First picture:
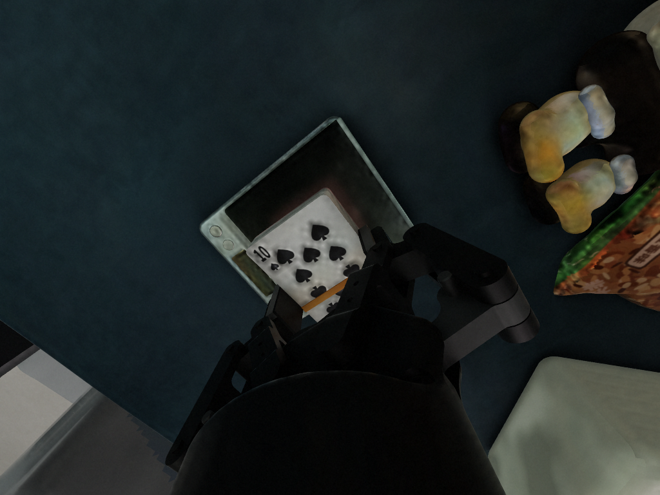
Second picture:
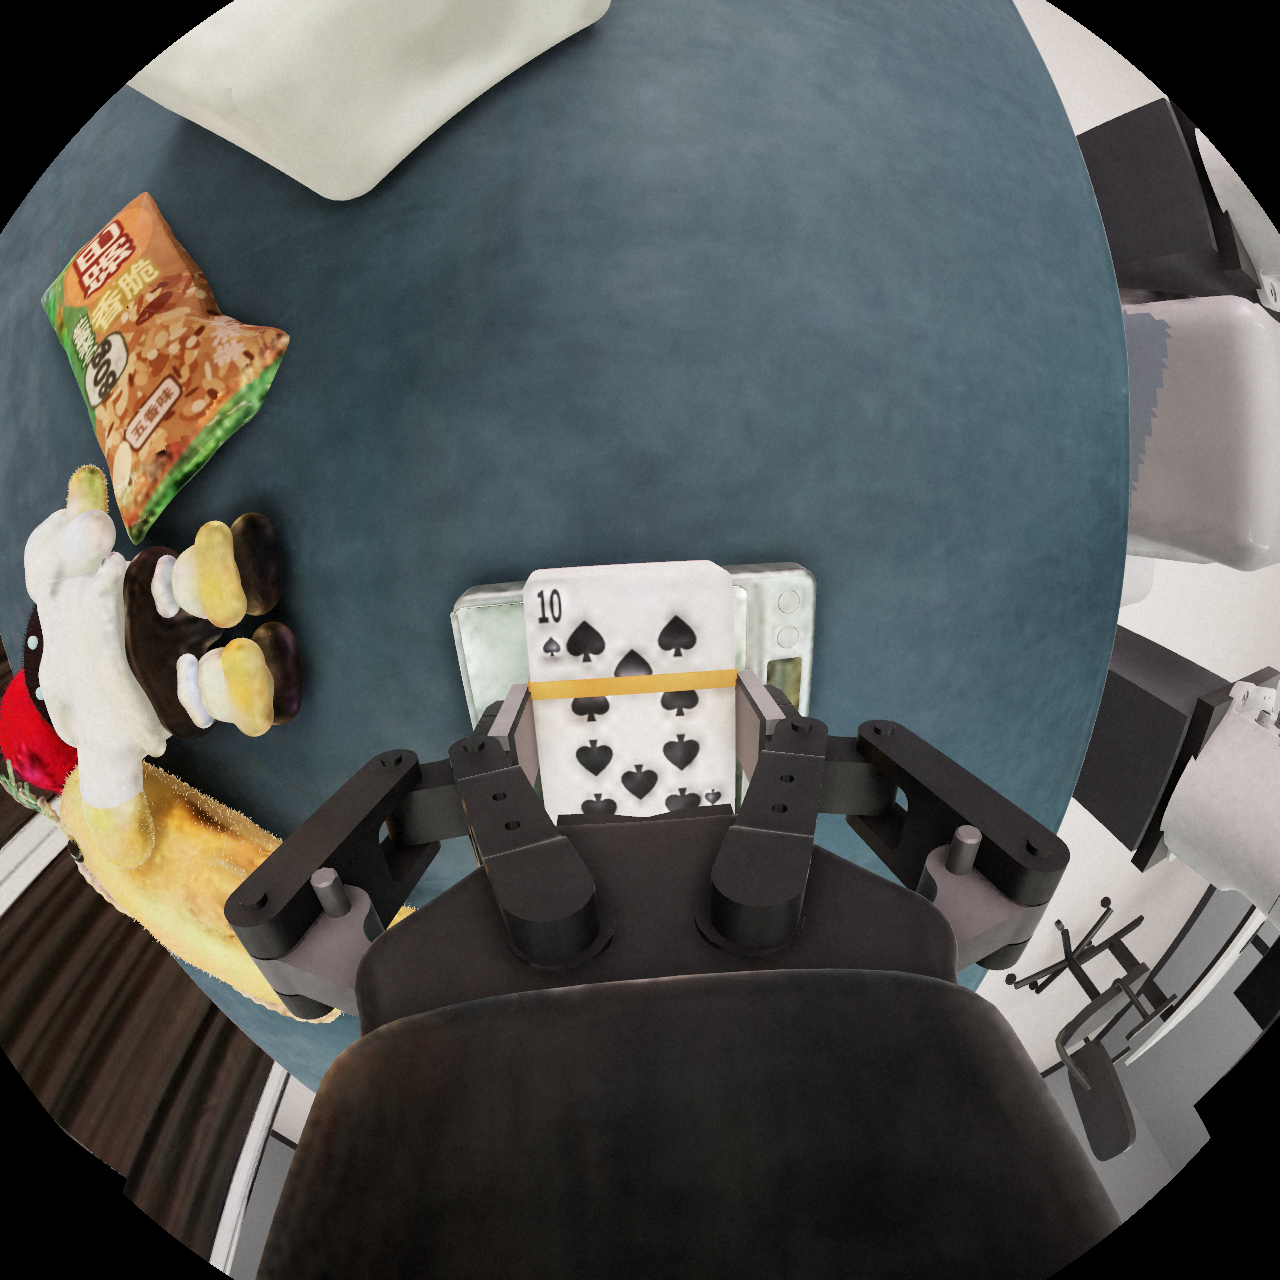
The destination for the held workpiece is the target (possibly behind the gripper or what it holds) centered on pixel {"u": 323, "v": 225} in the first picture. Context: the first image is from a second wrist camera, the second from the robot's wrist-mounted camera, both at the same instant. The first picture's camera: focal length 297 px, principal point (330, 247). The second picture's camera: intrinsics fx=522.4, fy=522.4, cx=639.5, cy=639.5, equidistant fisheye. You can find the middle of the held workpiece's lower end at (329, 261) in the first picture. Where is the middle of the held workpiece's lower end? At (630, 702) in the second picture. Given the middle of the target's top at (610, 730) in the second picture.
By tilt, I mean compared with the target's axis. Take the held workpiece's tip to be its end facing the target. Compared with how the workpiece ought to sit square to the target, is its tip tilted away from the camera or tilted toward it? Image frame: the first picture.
Toward it

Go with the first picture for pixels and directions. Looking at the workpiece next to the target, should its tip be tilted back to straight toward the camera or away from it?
Its tip should be tilted back away from the camera.
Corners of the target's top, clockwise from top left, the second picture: (451, 610), (747, 587), (740, 820), (501, 838)
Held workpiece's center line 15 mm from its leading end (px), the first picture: (331, 273)

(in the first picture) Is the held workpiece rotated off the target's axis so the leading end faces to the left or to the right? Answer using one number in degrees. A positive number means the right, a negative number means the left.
-8

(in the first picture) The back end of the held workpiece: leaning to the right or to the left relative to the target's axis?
Right
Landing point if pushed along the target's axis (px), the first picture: (330, 252)

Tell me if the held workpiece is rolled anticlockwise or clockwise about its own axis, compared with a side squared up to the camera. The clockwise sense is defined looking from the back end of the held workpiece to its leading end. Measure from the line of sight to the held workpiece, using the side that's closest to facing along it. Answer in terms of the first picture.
Anticlockwise
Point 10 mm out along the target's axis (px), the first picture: (322, 229)
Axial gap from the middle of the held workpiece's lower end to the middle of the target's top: 16.3 mm
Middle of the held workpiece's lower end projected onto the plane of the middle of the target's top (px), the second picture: (628, 681)
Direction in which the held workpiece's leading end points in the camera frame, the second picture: [-0.04, -0.16, 0.99]
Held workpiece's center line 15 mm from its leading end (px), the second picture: (631, 717)

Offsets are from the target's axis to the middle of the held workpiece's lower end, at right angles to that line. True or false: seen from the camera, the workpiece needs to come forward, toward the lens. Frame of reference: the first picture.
True

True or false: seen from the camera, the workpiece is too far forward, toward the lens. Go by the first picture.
False

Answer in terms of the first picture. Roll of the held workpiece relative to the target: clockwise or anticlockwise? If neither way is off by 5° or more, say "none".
none
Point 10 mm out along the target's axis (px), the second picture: (610, 744)
